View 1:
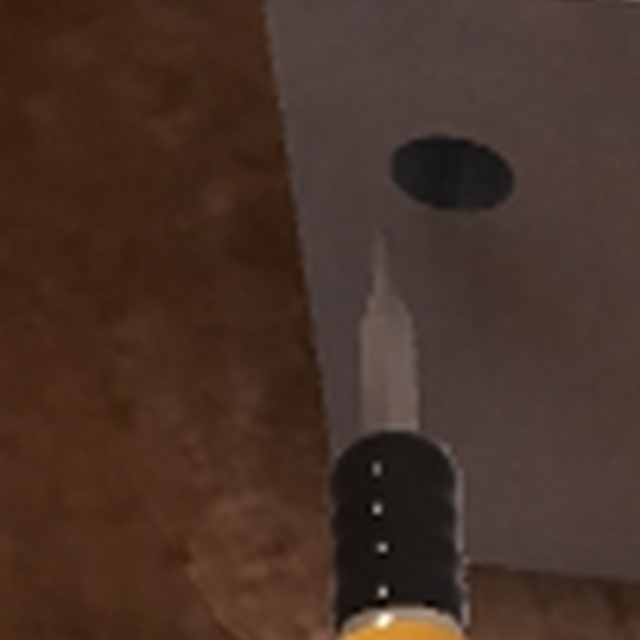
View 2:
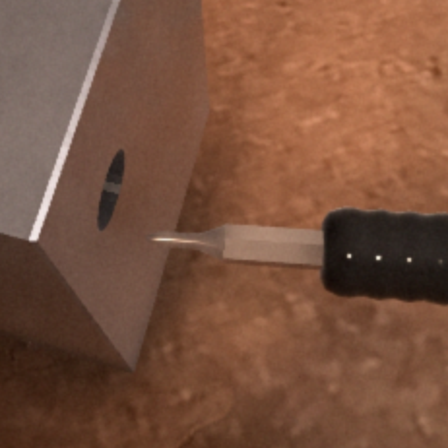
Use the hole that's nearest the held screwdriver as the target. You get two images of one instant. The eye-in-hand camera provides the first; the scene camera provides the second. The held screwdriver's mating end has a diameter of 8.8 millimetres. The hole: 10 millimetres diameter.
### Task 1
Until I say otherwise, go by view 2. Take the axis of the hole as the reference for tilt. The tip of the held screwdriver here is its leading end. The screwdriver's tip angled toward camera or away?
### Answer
toward

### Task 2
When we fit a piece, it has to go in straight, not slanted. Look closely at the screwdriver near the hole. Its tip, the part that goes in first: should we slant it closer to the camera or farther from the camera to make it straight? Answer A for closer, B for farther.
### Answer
B

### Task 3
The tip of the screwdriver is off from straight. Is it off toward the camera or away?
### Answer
toward

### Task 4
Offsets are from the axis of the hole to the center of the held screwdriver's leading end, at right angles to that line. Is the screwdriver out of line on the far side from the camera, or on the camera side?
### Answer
On the camera side, 2 mm.

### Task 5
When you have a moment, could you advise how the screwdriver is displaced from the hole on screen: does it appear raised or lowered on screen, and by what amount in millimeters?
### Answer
Lowered, 4 mm

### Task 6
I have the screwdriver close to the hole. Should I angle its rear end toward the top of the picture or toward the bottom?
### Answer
Bottom

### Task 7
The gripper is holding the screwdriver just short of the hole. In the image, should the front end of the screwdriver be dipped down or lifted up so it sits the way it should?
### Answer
up
